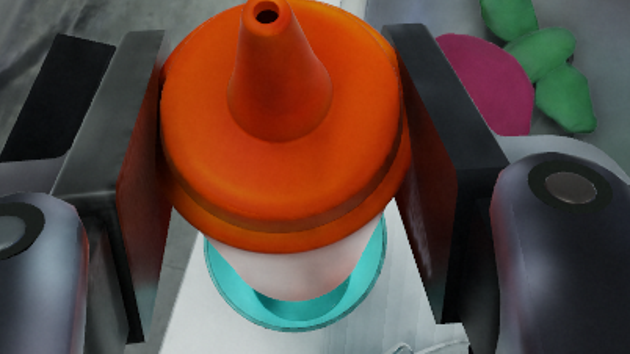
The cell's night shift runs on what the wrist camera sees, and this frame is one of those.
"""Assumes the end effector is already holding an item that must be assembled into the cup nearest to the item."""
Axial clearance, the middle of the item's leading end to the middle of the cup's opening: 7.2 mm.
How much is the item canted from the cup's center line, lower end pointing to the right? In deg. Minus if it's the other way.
0

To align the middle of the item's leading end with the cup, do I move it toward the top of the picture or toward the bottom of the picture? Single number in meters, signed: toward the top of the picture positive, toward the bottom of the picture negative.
-0.0001

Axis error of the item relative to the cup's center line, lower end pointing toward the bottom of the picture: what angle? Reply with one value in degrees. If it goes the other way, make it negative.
-1
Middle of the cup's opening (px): (295, 233)
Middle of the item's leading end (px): (295, 227)
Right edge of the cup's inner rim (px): (383, 233)
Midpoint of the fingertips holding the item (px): (280, 87)
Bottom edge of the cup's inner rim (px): (293, 328)
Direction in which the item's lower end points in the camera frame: [-0.03, 0.40, 0.92]
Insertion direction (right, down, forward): [-0.02, 0.42, 0.91]
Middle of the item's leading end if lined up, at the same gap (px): (294, 228)
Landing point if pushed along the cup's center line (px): (296, 232)
